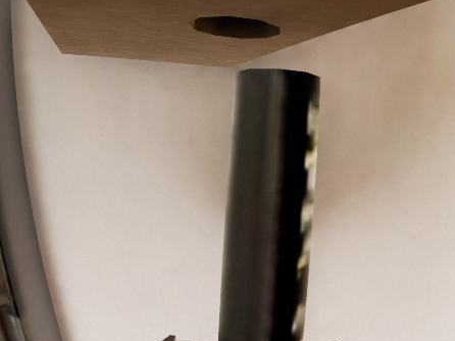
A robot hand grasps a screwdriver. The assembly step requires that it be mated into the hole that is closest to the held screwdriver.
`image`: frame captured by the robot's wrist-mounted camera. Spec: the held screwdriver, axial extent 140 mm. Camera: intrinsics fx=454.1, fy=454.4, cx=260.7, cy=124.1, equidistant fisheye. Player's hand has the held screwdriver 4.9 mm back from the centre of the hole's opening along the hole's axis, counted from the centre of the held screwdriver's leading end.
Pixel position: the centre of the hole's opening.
(236, 28)

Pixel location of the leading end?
(279, 74)

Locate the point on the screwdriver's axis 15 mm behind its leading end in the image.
(270, 209)

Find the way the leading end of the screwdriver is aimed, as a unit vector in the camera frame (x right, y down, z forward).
[0.06, -1.00, -0.02]

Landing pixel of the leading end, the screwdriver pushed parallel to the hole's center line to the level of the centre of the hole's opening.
(281, 30)

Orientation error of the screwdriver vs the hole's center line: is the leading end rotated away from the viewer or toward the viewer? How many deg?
1° toward

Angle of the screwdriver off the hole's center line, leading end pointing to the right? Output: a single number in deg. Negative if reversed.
0

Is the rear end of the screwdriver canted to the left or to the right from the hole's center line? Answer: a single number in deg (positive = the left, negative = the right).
0

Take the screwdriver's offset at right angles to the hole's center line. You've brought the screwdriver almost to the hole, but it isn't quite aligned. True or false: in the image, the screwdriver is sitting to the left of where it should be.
False

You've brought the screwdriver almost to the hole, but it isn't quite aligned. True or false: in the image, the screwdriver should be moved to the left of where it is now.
True
